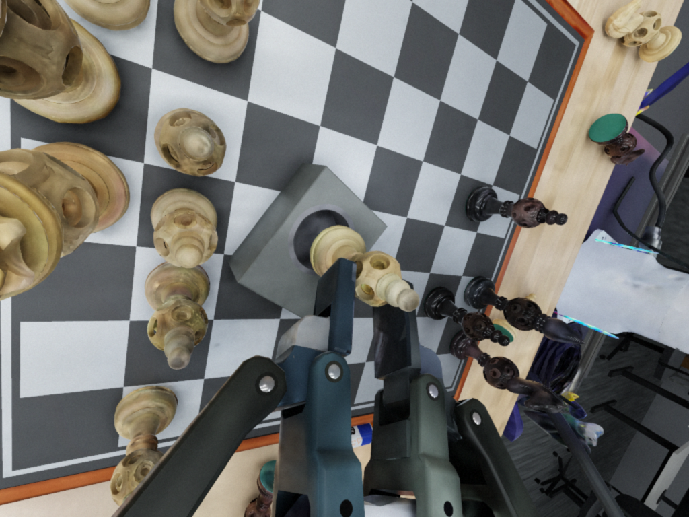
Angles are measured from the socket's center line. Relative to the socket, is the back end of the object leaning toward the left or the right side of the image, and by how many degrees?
Toward the left side, 3 degrees

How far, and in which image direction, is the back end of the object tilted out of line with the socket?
3° to the left

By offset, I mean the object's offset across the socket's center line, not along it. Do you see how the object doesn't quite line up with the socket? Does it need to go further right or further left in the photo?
It needs to go further left.

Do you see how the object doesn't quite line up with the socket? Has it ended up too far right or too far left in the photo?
It's ended up too far right.

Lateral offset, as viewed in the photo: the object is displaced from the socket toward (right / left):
Right

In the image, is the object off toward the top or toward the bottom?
Bottom

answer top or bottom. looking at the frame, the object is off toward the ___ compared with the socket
bottom

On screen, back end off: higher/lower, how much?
Higher, 3°

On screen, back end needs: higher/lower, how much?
Lower, 3°
